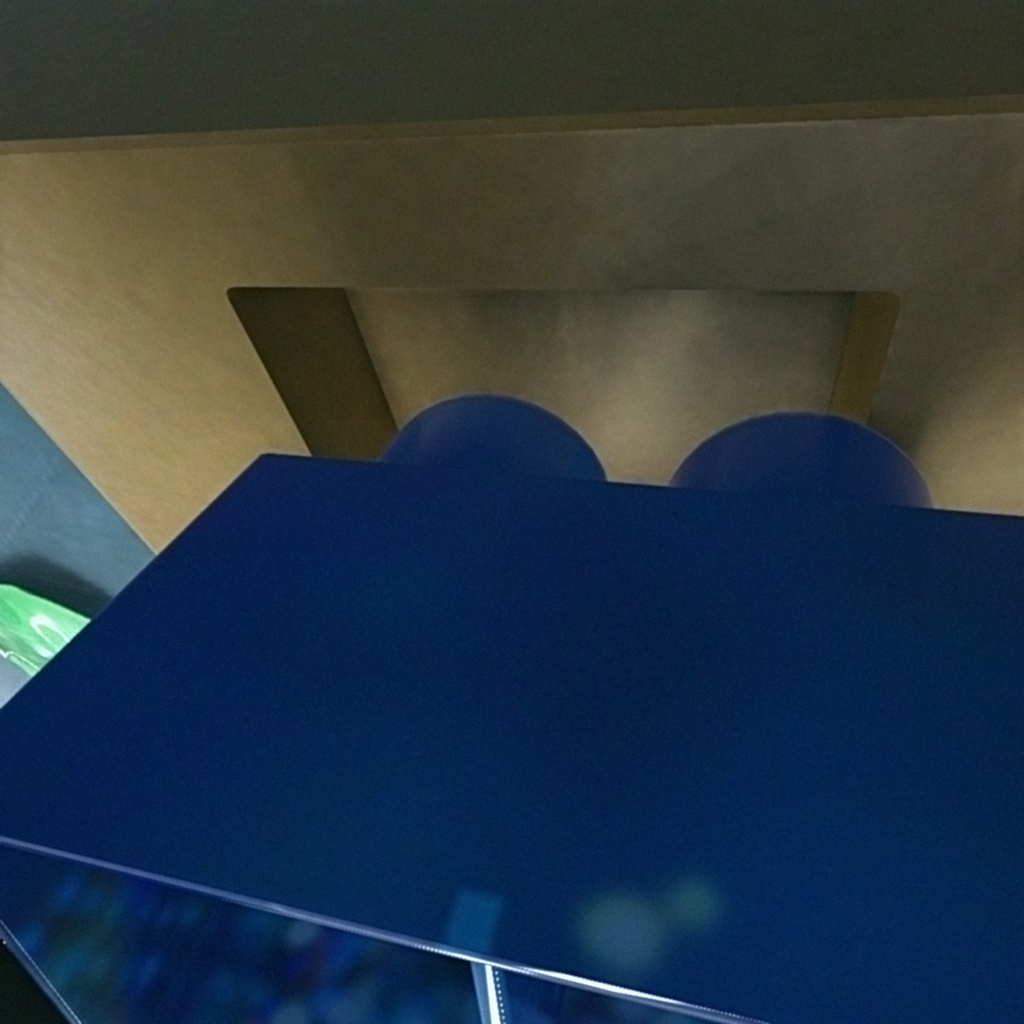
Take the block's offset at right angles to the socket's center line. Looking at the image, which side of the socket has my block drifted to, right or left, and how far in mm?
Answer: Right, 11.5 mm

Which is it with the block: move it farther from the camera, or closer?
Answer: Move it closer to the camera, 3.5 mm.

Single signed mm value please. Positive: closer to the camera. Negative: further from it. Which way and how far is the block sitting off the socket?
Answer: -3.5

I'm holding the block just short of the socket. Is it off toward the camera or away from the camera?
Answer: It's off away from the camera.

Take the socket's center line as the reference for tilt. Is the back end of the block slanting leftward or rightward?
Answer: It slants leftward.

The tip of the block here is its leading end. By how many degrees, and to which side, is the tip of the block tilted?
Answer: 4° to the right

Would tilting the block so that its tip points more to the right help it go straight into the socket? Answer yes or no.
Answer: no

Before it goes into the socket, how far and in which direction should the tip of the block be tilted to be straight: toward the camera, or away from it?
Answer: 19° toward the camera

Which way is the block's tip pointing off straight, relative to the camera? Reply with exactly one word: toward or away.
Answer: away
